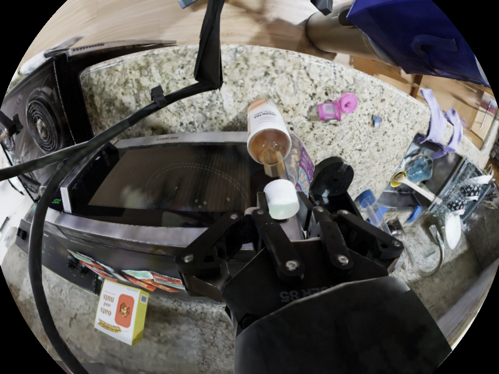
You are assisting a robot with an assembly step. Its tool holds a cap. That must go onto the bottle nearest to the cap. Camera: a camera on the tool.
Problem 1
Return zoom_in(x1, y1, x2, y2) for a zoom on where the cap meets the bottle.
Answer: zoom_in(220, 130, 320, 230)
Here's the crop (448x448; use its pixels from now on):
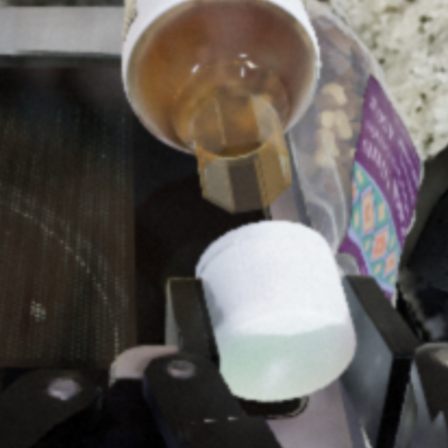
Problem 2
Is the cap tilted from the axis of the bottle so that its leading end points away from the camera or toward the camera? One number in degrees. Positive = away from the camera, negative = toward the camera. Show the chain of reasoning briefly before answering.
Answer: Leading end at (264, 271)
20 mm back along its center line: (275, 345)
If it were straight, that would be at (277, 341)
The difference has a component of 3.8 px away from the camera
At about 3.19 px/mm, that's 3.8 / 3.19 = 1.2 mm
Its rear end leans asin(1.2 / 20) = 3° that way, so its leading end points toward the camera
Final answer: -3
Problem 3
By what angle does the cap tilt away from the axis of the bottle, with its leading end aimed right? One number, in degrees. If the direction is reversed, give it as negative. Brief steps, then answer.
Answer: Leading end at (264, 271)
20 mm back along its center line: (275, 345)
If it were straight, that would be at (277, 341)
The difference has a component of 2.5 px left
At about 4.97 px/mm, that's 2.5 / 4.97 = 0.5 mm
Its rear end leans asin(0.5 / 20) = 1° that way, so its leading end points right
Final answer: +1
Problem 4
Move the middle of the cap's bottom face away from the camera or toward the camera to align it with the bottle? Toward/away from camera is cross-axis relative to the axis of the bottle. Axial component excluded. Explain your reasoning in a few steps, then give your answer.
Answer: Leading end at (264, 271), bottle at (246, 176)
Gap along the axis ≈ 44.0 mm
Pushed straight on, it lands at (240, 151)
Its miss has a component of 25.5 px toward the camera
Scale that way ≈ 3.05 px/mm
Offset = 25.5 / 3.05 = 8.4 mm
Final answer: away
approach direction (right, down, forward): [-0.02, -0.68, 0.73]
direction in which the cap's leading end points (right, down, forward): [-0.01, -0.73, 0.69]
